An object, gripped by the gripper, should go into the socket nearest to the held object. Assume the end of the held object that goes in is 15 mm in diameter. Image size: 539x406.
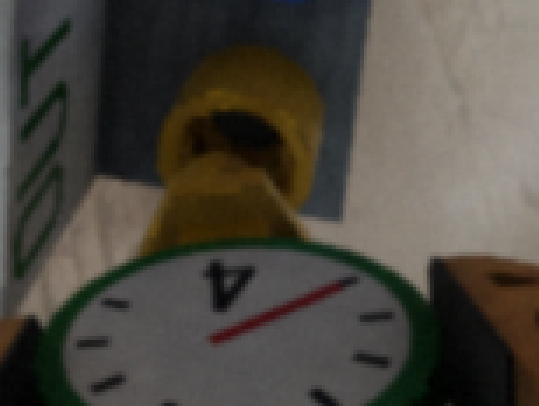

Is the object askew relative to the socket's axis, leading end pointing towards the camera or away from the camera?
Away

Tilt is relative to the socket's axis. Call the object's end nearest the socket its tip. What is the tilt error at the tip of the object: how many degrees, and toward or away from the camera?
11.3° away from the camera

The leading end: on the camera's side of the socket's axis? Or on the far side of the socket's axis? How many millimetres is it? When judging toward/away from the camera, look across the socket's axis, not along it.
0.8 mm to the far side

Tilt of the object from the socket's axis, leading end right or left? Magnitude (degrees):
10.5° left

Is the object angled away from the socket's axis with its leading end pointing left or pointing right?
Left

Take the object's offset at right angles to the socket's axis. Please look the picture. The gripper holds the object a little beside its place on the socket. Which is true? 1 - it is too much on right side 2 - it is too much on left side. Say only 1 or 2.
2

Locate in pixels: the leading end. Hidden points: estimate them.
(217, 187)

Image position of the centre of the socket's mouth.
(233, 164)

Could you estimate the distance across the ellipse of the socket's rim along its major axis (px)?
120

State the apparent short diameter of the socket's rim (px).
103

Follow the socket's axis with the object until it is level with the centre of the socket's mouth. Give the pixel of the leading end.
(225, 165)

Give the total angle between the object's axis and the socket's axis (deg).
15.4
